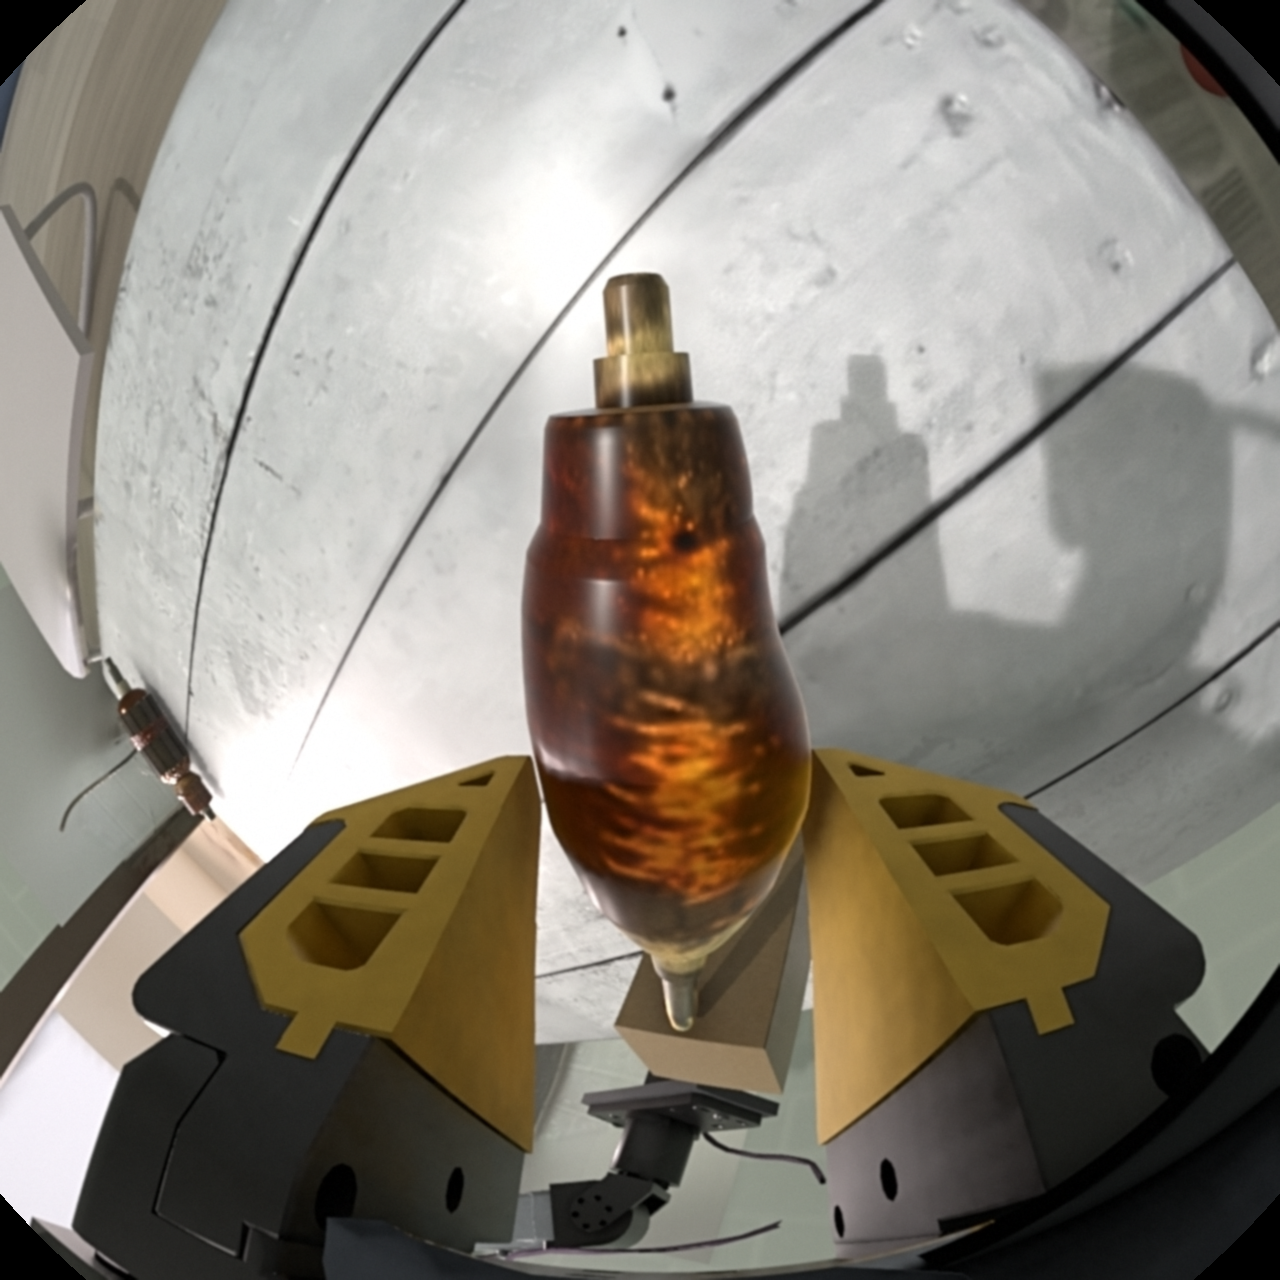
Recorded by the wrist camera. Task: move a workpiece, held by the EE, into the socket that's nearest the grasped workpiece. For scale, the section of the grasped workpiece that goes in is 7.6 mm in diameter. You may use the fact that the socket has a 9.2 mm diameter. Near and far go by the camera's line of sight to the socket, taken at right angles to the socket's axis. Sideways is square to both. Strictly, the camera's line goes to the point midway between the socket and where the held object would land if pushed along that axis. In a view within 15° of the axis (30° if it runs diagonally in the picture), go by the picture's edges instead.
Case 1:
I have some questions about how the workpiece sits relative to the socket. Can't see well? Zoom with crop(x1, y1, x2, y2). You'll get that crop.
crop(620, 940, 750, 1070)
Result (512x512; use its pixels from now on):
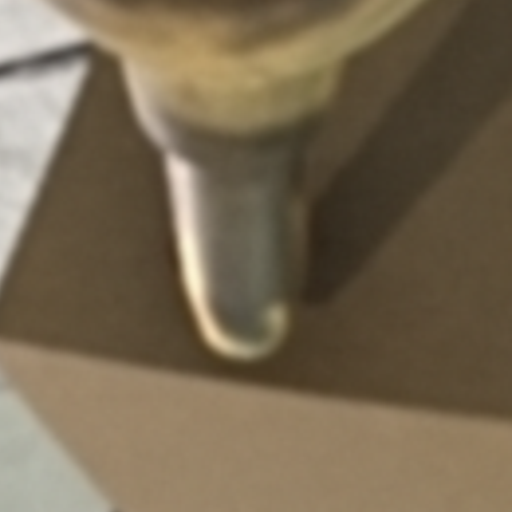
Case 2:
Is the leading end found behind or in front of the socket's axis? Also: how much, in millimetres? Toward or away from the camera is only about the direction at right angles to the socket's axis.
7.0 mm in front
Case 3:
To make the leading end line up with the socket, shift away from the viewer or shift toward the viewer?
away
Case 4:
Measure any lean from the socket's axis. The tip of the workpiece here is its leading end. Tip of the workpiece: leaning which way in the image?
Left
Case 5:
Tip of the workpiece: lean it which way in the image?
Right
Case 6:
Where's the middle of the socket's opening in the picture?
[239, 240]
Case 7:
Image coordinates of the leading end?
[248, 324]
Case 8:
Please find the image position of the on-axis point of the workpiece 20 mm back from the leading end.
[236, 174]
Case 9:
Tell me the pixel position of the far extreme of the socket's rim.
[210, 192]
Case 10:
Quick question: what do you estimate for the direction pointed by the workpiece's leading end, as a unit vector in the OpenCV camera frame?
[0.09, 0.90, 0.43]
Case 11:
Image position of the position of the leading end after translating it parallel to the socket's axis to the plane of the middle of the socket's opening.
[253, 332]
